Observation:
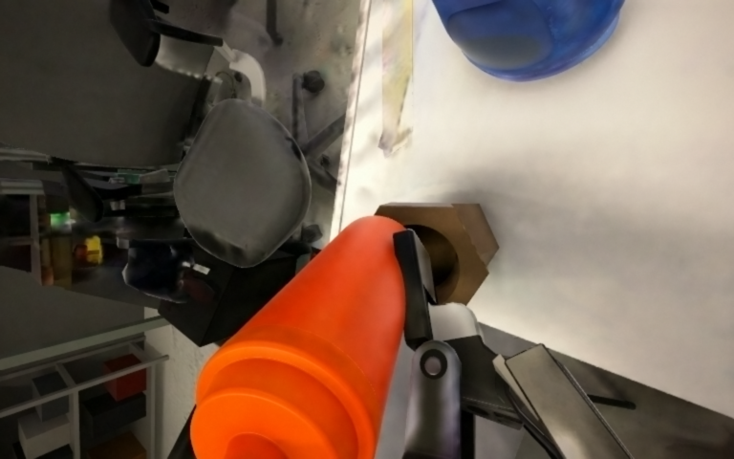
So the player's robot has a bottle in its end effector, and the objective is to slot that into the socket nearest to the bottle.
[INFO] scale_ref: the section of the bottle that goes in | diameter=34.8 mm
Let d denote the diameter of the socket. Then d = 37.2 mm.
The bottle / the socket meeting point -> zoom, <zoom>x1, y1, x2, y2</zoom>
<zoom>180, 39, 600, 459</zoom>
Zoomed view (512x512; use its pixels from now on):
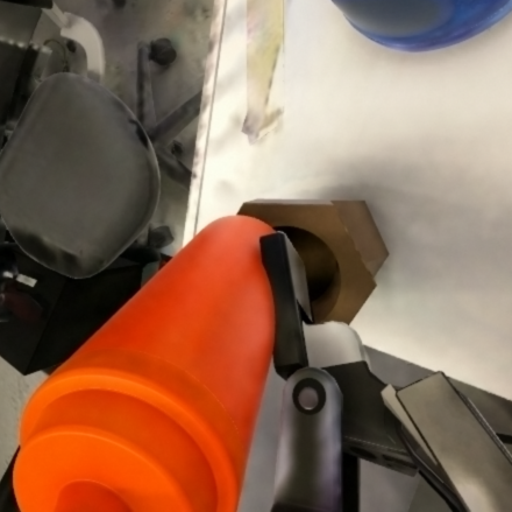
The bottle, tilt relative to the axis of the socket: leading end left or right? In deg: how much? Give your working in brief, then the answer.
Leading end at (240, 263)
50 mm back along its center line: (196, 340)
If it were straight, that would be at (201, 305)
The difference has a component of 6.1 px left
At about 4.28 px/mm, that's 6.1 / 4.28 = 1.4 mm
Its tail end leans asin(1.4 / 50) = 2° that way, so its leading end points right
Answer: 2° right
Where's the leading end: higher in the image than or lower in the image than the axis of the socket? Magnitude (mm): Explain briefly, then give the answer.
Leading end at (240, 263), socket at (285, 280)
Gap along the axis ≈ 2.9 mm
Pushed straight in, it lands at (241, 261)
Its miss has a component of 16.4 px up in the image
Scale that way ≈ 2.84 px/mm
Offset = 16.4 / 2.84 = 5.8 mm
Answer: 5.8 mm higher
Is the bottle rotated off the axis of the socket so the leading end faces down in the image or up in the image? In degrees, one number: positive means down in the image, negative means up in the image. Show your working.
Leading end at (240, 263)
50 mm back along its center line: (196, 340)
If it were straight, that would be at (201, 305)
The difference has a component of 37.0 px down in the image
At about 4.29 px/mm, that's 37.0 / 4.29 = 8.6 mm
Its tail end leans asin(8.6 / 50) = 10° that way, so its leading end points up in the image
Answer: -10
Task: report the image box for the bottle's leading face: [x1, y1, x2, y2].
[192, 214, 291, 309]
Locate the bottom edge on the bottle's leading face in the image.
(241, 309)
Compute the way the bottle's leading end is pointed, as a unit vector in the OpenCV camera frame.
[0.23, -0.28, 0.93]
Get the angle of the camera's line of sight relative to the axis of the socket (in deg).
14
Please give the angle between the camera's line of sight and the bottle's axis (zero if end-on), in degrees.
24
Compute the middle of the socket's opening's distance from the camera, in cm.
14.3 cm
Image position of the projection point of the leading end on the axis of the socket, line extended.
(284, 282)
